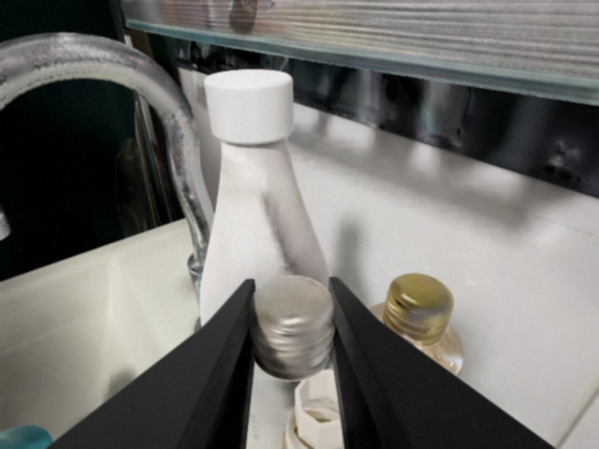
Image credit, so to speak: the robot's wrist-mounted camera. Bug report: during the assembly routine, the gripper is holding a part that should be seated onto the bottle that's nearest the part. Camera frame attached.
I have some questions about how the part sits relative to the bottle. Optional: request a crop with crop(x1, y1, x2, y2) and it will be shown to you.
crop(180, 219, 410, 449)
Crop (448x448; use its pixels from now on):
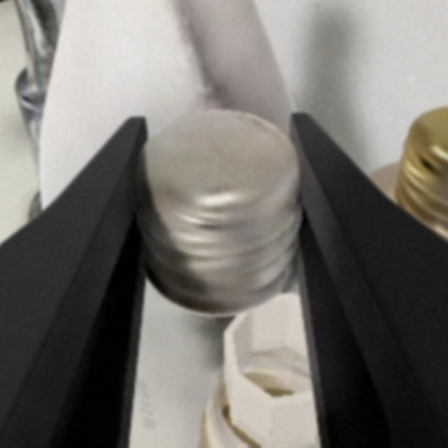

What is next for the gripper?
Move the part 10.9 mm to the right and 6.0 mm toward the viewer. Then slide it straight on.
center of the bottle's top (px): (282, 345)
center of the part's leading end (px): (219, 244)
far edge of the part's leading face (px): (223, 185)
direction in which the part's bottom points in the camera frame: [-0.02, 0.85, 0.53]
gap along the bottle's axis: 18.7 mm
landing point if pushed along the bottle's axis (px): (220, 311)
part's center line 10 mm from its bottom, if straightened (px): (218, 203)
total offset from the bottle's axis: 12.5 mm
